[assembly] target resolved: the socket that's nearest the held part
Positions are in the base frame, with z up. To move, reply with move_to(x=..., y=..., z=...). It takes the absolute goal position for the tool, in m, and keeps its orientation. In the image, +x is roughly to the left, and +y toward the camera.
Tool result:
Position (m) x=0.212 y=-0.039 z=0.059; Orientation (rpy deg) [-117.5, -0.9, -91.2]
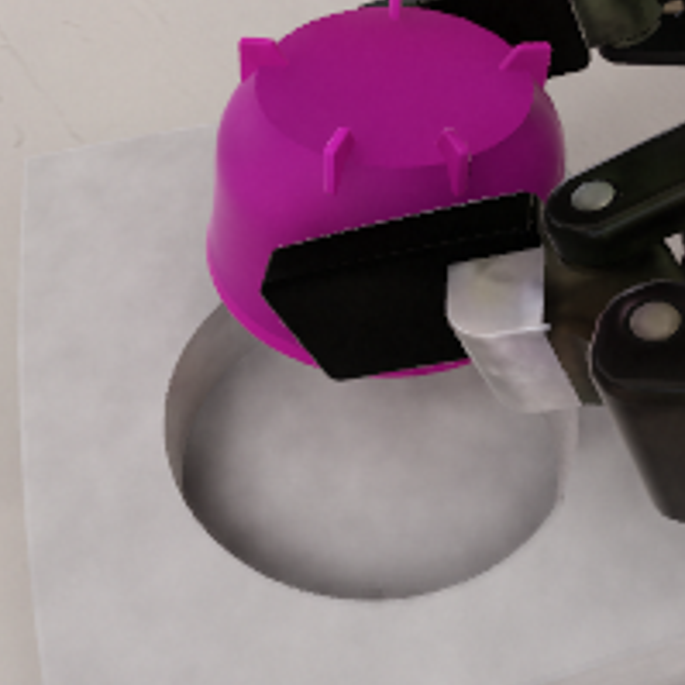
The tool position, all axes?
x=0.212 y=-0.039 z=0.059
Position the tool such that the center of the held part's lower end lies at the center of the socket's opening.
move_to(x=0.211, y=-0.010, z=0.052)
